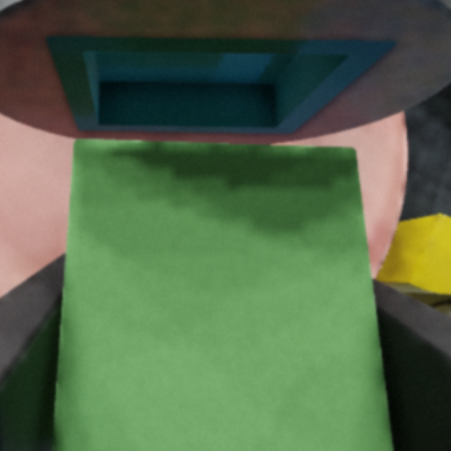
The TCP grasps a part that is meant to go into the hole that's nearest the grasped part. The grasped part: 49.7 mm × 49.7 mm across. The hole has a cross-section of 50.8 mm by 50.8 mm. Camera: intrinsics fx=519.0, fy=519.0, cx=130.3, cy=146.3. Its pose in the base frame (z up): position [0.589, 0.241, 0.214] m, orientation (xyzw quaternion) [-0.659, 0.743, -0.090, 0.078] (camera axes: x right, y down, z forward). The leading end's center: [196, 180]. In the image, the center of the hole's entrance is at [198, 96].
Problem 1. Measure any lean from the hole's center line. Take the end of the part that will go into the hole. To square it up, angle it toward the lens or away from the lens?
Toward the lens
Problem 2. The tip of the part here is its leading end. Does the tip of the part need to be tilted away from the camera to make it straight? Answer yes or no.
no
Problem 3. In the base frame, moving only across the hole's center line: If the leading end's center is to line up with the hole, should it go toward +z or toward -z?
-z
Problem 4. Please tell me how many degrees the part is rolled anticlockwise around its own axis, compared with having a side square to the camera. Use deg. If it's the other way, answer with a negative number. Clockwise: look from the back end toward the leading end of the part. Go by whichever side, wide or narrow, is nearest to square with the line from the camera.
-8
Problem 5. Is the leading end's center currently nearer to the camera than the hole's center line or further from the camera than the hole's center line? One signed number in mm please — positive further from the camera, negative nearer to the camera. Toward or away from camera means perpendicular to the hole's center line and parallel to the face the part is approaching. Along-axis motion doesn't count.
-4.2
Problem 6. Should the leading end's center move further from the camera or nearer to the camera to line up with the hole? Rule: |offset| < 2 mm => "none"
further
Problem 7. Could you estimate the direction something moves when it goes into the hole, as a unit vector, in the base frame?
[0.99, -0.13, 0.00]
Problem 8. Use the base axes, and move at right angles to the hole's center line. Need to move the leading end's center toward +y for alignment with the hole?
no
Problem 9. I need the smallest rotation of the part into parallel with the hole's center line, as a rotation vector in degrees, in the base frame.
[-1, -6, 1]
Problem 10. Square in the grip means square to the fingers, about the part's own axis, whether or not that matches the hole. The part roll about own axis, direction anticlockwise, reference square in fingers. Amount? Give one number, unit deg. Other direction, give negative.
-1
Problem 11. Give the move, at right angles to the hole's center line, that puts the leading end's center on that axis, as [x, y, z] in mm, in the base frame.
[-0.2, -1.3, -4.1]
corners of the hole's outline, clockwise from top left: [82, 50], [350, 54], [276, 127], [98, 124]
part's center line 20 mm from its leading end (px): [198, 273]
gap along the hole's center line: 20.9 mm
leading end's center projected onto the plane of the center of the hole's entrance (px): [195, 90]
